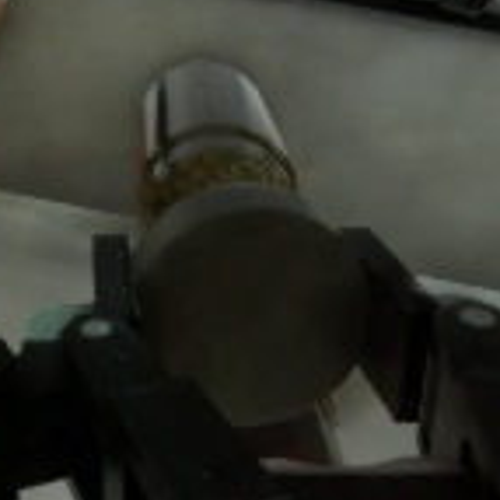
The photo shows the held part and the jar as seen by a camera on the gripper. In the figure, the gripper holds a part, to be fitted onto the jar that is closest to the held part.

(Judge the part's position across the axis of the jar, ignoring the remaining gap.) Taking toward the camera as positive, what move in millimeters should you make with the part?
-4.6 mm
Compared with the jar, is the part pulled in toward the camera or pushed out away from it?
Pulled in
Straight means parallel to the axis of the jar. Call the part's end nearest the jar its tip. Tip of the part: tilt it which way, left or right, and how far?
6.7° to the right
